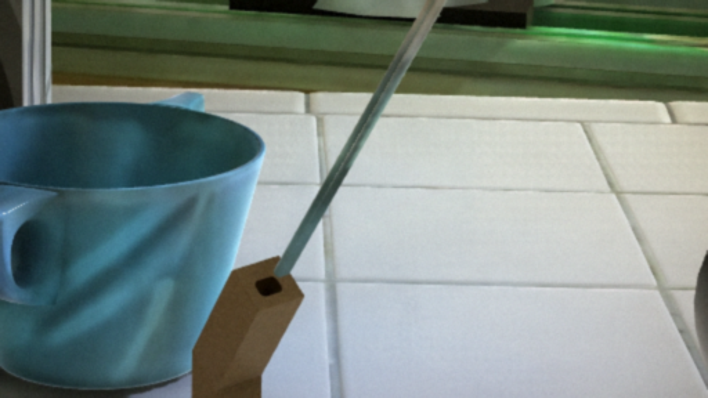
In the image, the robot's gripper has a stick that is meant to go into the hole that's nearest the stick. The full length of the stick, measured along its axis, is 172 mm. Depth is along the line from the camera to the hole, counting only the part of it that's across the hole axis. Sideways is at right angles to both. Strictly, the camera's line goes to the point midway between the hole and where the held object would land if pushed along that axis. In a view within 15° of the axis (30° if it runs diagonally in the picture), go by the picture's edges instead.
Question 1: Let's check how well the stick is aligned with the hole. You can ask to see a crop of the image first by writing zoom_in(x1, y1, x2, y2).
zoom_in(210, 190, 350, 330)
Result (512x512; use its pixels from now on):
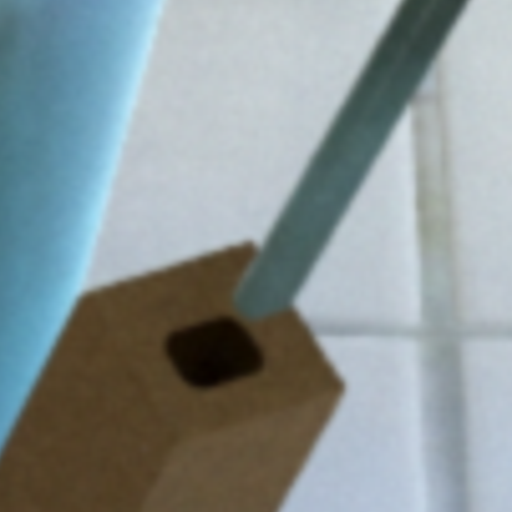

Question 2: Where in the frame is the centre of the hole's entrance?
(214, 353)

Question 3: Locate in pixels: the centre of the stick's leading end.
(262, 299)

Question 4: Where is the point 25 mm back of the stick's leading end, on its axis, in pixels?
(381, 93)

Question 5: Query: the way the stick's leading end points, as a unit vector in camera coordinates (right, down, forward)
[-0.34, 0.58, 0.74]

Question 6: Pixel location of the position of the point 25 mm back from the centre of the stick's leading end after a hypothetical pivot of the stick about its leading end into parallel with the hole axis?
(375, 88)

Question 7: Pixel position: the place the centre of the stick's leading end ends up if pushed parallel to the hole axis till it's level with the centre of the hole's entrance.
(222, 375)

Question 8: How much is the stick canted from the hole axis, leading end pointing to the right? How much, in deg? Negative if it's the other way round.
-1

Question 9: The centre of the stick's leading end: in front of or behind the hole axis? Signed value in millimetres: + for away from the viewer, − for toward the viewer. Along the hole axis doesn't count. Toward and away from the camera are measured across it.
-1.5

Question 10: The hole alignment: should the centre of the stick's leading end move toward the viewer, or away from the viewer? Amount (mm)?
away, 1.5 mm

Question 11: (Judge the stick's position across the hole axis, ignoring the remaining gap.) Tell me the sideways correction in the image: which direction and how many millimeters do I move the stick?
Left, 1.2 mm

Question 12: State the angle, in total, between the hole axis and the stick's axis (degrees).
1°
